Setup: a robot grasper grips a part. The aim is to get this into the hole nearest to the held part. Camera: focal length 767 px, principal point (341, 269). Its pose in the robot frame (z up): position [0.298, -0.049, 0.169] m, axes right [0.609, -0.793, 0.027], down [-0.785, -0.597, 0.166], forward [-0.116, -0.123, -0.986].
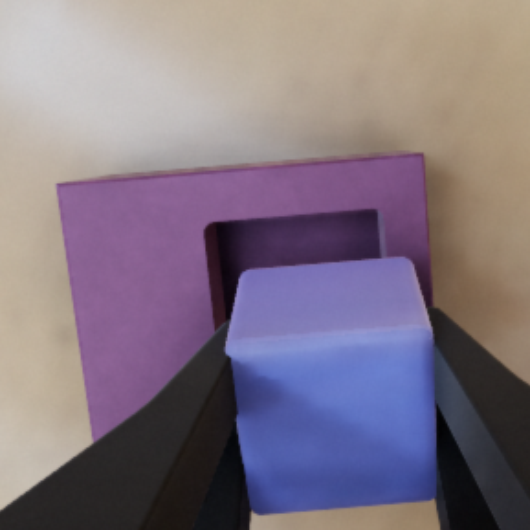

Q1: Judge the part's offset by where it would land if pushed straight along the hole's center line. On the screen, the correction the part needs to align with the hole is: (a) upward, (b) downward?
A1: (a) upward

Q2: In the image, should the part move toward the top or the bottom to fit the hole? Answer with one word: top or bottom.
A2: top

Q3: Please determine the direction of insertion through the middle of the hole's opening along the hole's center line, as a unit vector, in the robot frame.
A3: [0.00, 0.00, -1.00]

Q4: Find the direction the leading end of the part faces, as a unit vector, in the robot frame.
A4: [0.20, 0.16, -0.97]

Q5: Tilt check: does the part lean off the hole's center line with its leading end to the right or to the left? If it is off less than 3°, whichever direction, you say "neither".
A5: neither

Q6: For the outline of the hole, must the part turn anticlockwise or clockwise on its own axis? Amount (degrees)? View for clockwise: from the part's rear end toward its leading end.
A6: 0°

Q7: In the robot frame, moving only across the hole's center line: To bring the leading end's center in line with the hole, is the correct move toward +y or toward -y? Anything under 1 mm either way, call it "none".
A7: +y

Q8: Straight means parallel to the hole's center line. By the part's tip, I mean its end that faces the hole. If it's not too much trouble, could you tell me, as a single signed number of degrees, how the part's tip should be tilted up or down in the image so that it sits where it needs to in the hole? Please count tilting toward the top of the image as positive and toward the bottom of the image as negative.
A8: -15°

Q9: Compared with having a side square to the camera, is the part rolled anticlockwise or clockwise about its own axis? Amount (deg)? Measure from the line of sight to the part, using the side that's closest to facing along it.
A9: 2° anticlockwise

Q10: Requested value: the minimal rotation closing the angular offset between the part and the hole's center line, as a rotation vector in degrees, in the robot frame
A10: [-9, 11, 0]
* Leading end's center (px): (332, 339)
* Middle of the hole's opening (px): (301, 308)
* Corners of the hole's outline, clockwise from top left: (202, 223), (383, 207), (396, 390), (223, 405)
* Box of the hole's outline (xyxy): [202, 207, 396, 405]
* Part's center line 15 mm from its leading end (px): (334, 387)
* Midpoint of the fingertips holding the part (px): (334, 343)

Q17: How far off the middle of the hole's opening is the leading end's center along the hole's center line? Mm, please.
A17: Unclear when looking along the axis: probably 3 to 17 mm. A side view would help.
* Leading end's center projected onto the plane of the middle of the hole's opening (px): (332, 330)
